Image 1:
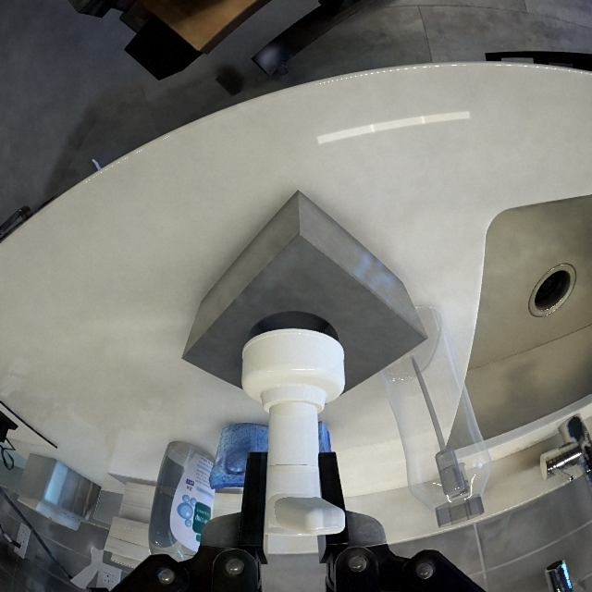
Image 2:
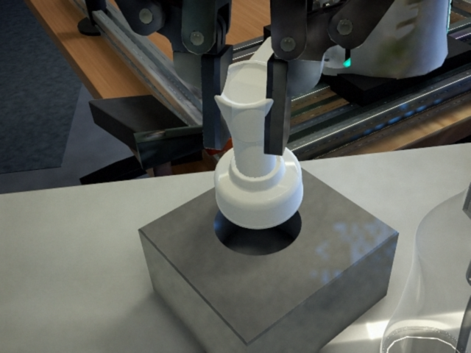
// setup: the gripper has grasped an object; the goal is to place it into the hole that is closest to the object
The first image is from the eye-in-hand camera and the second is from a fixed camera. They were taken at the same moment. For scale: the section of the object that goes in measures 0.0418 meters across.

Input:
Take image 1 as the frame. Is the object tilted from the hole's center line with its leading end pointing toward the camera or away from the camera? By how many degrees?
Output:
toward, 12 degrees

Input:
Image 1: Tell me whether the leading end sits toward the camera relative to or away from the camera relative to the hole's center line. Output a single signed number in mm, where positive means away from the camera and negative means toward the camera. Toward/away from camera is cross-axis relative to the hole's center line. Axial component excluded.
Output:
-8

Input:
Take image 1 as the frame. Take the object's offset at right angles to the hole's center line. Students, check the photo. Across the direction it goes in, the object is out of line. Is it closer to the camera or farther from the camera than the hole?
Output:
Closer
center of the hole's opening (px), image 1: (292, 345)
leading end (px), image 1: (293, 356)
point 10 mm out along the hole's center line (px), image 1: (292, 362)
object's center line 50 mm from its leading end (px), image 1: (292, 478)
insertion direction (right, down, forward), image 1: [-0.01, -0.61, 0.79]
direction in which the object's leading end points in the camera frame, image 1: [0.00, -0.77, 0.64]
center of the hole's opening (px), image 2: (257, 222)
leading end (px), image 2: (259, 192)
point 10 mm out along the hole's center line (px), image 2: (256, 207)
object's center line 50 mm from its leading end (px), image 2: (250, 120)
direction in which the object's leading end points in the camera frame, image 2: [0.11, 0.61, 0.79]
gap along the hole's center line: 13 mm
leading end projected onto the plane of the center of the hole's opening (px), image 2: (260, 211)
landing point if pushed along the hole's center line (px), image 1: (293, 334)

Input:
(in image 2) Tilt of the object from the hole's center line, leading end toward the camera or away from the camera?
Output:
away

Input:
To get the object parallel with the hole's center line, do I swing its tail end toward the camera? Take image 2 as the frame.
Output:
no
